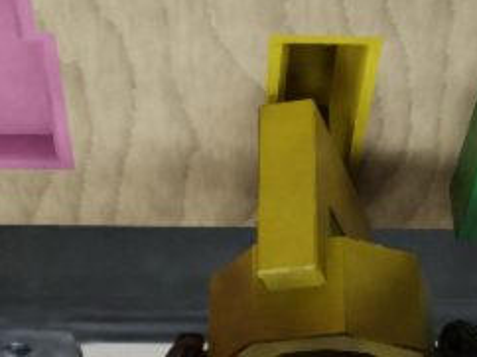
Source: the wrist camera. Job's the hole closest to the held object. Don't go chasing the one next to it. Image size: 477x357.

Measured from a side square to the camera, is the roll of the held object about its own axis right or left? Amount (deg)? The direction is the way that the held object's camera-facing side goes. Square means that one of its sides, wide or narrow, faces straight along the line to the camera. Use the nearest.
Left, 13°
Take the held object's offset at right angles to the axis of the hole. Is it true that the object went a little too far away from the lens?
Yes
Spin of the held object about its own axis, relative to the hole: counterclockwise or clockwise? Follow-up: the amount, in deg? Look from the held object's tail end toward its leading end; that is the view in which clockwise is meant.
Counterclockwise, 18°
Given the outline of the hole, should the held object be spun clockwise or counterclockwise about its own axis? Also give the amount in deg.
Clockwise, 18°
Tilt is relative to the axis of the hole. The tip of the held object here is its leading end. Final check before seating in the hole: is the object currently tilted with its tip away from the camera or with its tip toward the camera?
It is tilted with its tip 2° toward the camera.
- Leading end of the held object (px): (319, 169)
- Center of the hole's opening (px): (313, 133)
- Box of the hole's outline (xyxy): [270, 45, 366, 206]
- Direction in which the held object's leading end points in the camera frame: [0.00, -0.80, 0.60]
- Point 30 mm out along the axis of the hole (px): (322, 356)
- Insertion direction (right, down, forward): [-0.02, -0.77, 0.63]
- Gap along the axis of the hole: 2 mm
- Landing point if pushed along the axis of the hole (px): (318, 157)
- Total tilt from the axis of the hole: 2°
